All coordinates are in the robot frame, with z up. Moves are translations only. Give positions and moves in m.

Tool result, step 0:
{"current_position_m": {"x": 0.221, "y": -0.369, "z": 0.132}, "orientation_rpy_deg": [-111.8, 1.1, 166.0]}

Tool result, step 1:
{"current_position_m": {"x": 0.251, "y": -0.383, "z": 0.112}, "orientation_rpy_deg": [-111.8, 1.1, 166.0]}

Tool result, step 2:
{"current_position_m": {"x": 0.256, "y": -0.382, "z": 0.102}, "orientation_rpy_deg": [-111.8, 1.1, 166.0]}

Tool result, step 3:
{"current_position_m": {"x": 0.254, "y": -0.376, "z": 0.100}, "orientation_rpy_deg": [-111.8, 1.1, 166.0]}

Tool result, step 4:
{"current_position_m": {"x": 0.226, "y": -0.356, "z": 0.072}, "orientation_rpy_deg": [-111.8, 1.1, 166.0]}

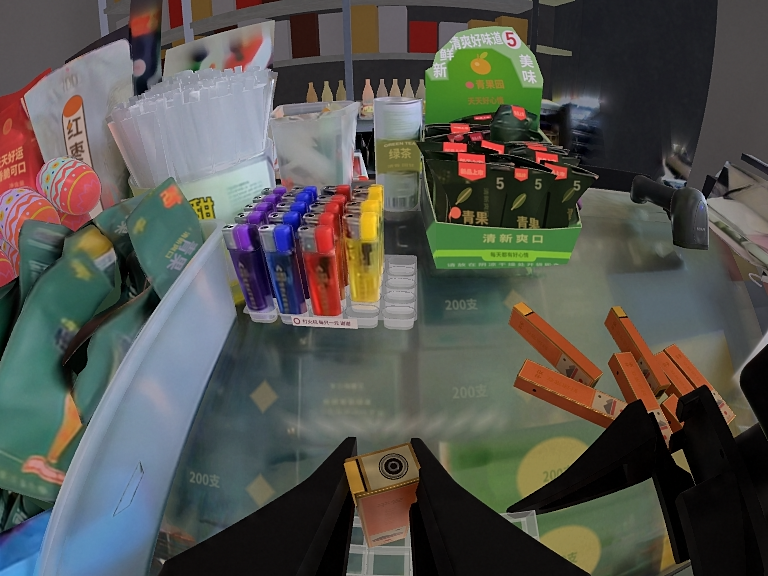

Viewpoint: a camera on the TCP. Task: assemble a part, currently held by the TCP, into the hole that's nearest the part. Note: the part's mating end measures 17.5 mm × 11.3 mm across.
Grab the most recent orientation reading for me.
[-111.8, 1.1, 166.0]
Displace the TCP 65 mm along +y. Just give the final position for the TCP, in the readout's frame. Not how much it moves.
{"x": 0.226, "y": -0.291, "z": 0.072}
